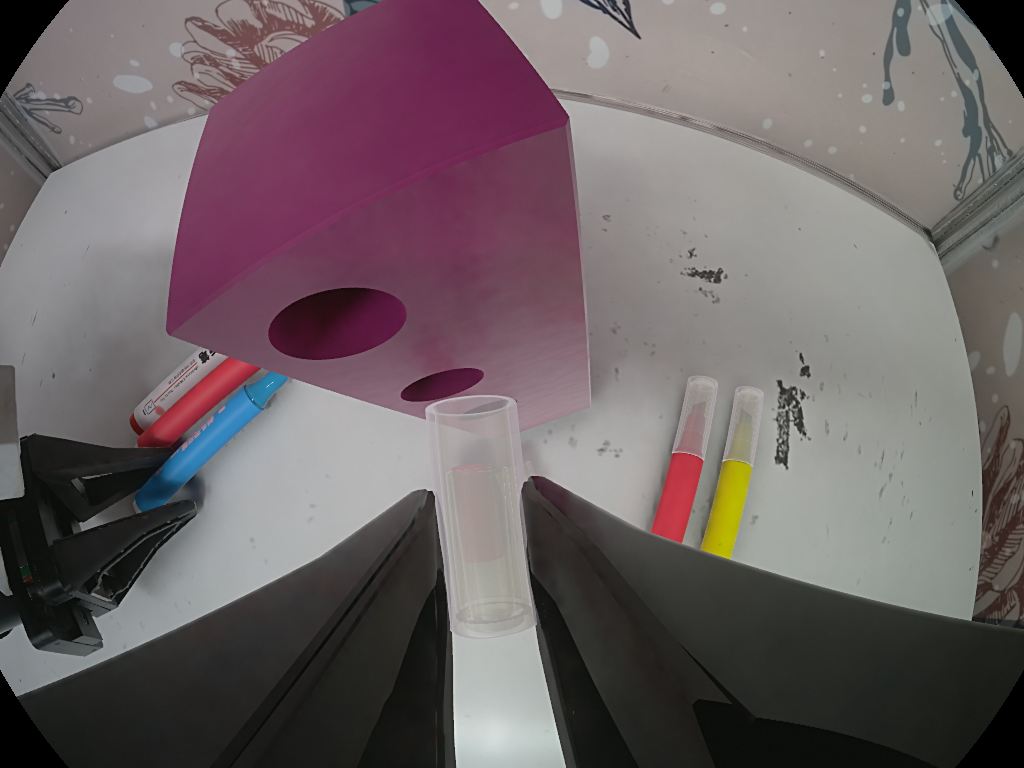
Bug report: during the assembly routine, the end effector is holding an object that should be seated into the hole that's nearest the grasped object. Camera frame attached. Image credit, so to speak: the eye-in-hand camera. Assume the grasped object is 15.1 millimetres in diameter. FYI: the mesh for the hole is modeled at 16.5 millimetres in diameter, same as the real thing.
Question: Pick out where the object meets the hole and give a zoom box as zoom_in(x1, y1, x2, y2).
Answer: zoom_in(260, 170, 780, 690)
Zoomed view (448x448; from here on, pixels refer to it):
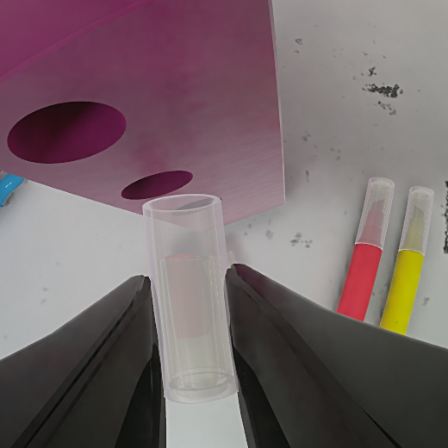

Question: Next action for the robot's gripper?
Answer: Swing the object's rear end 11° right, pivoting on its leading end. Move the object 3.8 mm left and 8.5 mm away from the camera. Then push it straight in.

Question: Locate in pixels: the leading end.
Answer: [181, 203]

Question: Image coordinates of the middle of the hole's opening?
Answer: [157, 186]

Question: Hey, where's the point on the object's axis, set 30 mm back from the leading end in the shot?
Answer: [197, 359]

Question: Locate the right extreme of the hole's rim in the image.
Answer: [193, 176]

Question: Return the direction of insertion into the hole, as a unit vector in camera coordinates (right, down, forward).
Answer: [-0.30, -0.92, 0.25]

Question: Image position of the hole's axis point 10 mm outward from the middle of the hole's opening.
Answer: [169, 229]

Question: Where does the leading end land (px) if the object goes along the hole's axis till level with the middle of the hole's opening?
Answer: [171, 169]
